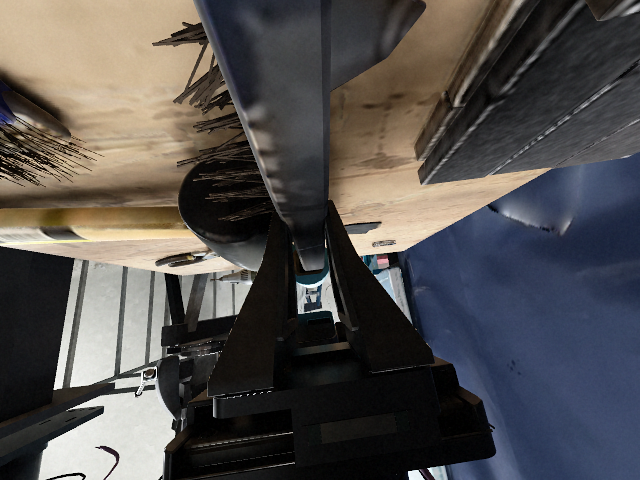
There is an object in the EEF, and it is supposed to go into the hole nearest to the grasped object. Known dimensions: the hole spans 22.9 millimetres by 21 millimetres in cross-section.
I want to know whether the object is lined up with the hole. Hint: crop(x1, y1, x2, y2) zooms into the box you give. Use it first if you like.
crop(260, 230, 360, 330)
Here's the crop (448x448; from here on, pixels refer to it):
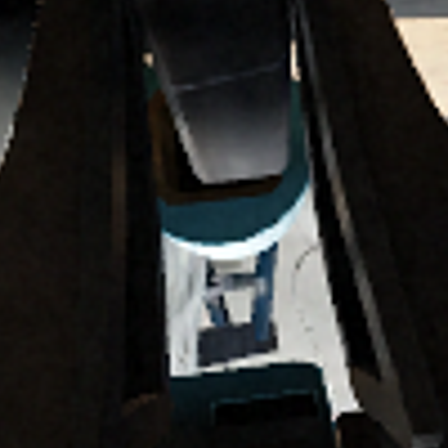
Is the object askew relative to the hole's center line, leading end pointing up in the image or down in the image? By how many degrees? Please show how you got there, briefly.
Leading end at x=238, y=138
50 mm back along its center line: x=223, y=58
If it were straight, that would be at x=228, y=89
The difference has a component of 31.6 px up in the image
At about 6.03 px/mm, that's 31.6 / 6.03 = 5.2 mm
Its back end leans asin(5.2 / 50) = 6° that way, so its leading end points down in the image
Final answer: down, 6°
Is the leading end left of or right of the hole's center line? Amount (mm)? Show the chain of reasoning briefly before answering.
Leading end at x=238, y=138, hole at x=213, y=140
Gap along the axis ≈ 5.7 mm
Pushed straight in, it lands at x=239, y=142
Its miss has a component of 25.5 px right
Scale that way ≈ 4.66 px/mm
Offset = 25.5 / 4.66 = 5.5 mm
Final answer: right, 5.5 mm
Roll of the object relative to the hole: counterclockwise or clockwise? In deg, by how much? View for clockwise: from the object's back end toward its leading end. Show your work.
Across its leading end, its midline runs from x=191, y=144 to x=284, y=132
Matched to the hole, that would run from x=191, y=143 to x=284, y=133
So it's rolled about 1° counterclockwise
Final answer: counterclockwise, 1°
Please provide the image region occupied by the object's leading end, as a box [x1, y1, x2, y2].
[189, 95, 288, 183]
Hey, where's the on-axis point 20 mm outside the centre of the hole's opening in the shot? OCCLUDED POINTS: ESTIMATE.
x=207, y=124
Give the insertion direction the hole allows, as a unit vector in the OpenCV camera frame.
[0.00, 0.25, 0.97]
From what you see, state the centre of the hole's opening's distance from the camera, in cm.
21.8 cm
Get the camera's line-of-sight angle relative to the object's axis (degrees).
15°
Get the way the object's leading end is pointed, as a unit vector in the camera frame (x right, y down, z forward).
[0.02, 0.35, 0.94]
